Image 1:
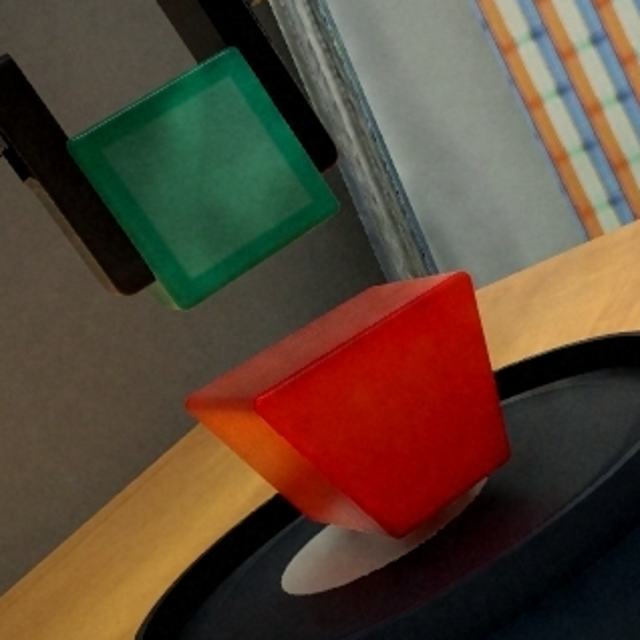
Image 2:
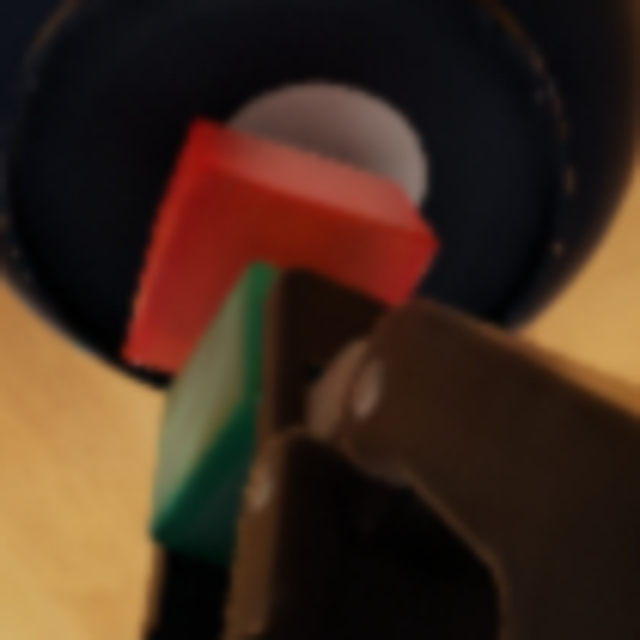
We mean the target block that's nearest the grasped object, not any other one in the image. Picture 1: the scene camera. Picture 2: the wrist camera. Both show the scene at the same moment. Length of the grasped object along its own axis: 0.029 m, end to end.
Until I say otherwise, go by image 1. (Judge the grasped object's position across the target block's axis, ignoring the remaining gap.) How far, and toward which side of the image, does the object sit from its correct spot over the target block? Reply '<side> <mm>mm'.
left 4mm
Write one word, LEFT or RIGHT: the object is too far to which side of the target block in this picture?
LEFT
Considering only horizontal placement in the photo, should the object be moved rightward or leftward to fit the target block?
It should be moved rightward.
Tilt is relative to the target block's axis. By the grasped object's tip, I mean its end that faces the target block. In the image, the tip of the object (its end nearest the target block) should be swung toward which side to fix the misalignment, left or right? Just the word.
left
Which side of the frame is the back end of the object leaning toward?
Left
